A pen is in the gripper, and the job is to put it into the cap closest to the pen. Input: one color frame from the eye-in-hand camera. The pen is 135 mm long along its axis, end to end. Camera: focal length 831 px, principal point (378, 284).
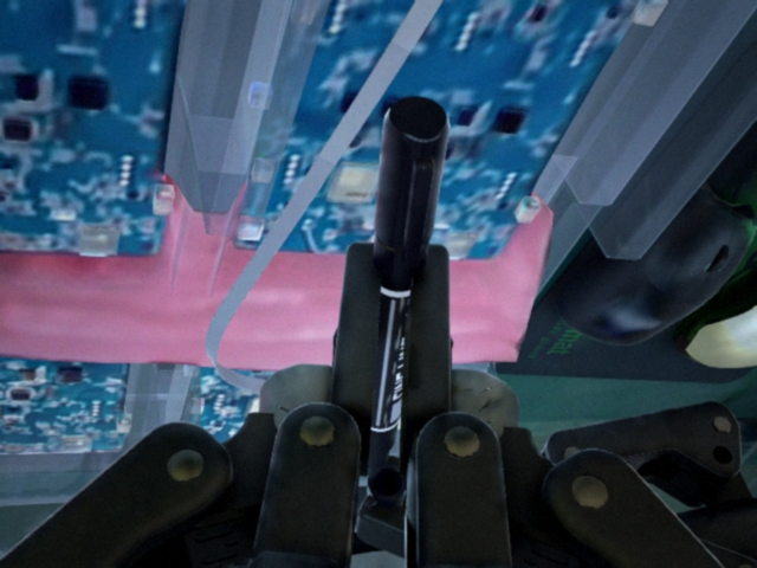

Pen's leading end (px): (371, 478)
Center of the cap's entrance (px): (387, 482)
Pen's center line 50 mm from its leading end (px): (382, 392)
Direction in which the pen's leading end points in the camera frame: [-0.06, 0.58, 0.81]
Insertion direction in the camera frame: [-0.06, 0.58, 0.81]
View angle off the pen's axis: 23°
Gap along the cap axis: 0.8 mm
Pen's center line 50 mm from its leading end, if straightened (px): (382, 392)
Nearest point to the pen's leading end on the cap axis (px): (387, 481)
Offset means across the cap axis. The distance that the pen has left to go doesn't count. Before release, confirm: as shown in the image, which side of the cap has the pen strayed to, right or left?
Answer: Left
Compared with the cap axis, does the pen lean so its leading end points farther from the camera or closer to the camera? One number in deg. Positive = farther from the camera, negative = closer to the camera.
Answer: 0
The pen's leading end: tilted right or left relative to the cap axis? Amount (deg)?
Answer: 0°
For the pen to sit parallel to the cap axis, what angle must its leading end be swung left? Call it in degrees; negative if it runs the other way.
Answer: 0
